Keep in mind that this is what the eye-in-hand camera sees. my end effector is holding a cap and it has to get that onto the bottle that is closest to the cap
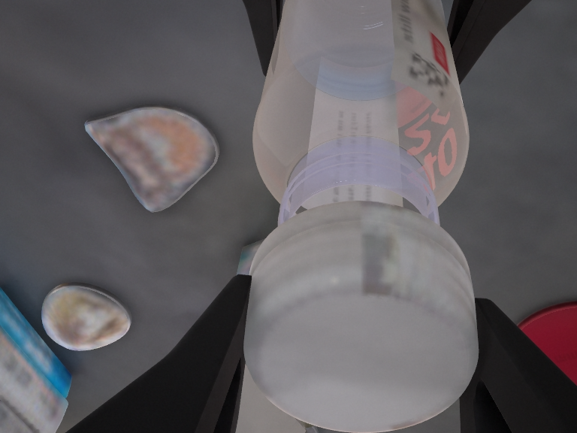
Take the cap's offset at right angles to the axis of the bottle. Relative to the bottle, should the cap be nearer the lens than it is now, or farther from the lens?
Farther

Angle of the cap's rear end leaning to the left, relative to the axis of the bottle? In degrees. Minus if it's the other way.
-1
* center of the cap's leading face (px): (358, 285)
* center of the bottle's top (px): (357, 245)
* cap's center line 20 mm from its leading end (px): (359, 366)
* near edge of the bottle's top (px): (358, 179)
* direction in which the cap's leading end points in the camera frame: [0.07, -0.60, 0.79]
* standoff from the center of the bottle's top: 21 mm
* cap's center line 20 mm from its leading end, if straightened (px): (356, 366)
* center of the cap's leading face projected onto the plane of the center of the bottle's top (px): (359, 218)
